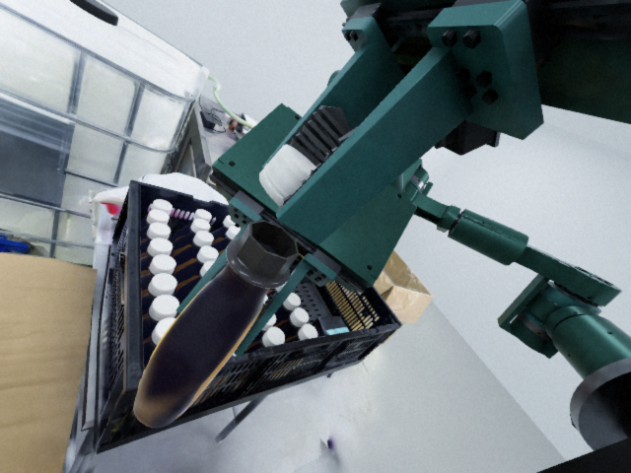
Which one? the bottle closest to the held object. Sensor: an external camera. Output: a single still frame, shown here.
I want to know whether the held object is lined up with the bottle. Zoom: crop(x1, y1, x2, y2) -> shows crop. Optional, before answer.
crop(180, 140, 350, 310)
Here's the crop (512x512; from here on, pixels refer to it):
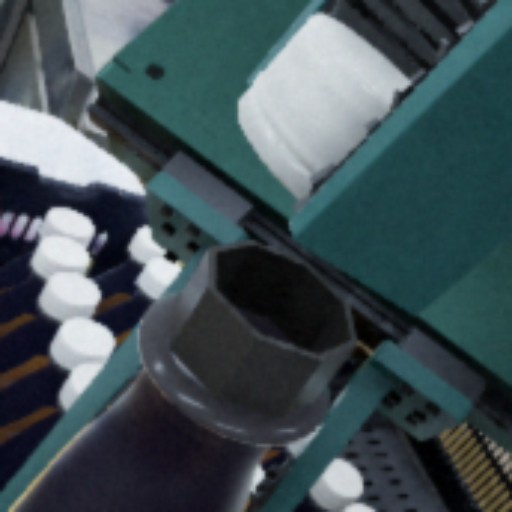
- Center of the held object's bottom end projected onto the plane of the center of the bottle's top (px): [258, 286]
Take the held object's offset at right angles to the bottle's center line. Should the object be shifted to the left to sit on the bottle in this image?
No
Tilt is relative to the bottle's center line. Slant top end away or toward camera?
toward
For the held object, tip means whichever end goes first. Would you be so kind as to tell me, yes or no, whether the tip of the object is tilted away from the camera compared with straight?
No
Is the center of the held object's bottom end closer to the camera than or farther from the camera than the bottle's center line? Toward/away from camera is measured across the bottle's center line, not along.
Closer
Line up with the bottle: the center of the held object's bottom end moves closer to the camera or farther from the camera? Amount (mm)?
Farther, 2.2 mm
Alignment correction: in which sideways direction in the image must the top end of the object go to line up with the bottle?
Left
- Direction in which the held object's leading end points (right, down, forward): [-0.68, 0.66, 0.31]
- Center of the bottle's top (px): [285, 296]
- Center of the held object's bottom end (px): [328, 179]
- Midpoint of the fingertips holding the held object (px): [327, 183]
